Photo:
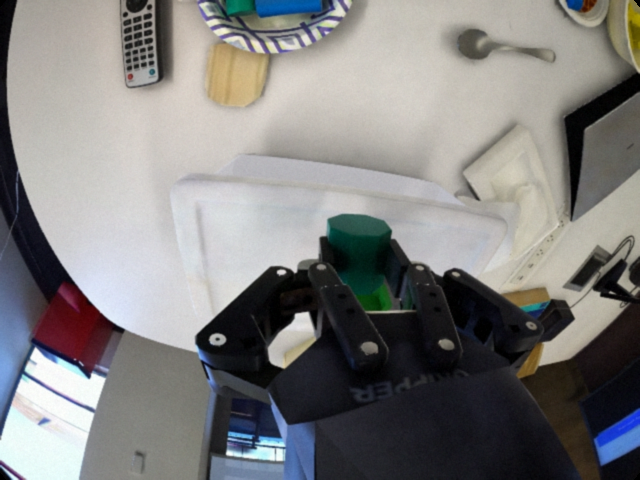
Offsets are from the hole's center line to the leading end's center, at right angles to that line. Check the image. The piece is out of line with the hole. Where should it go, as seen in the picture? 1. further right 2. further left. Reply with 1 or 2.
1

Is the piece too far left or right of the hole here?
left

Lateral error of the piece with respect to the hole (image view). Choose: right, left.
Left

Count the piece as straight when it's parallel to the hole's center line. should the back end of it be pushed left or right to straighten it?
left

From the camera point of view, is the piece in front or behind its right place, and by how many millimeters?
Behind, 4 mm

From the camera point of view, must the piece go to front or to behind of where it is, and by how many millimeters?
To front, 4 mm

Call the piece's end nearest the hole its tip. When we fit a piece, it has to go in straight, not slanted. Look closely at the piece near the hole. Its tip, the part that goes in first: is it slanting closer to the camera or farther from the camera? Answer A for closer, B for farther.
A
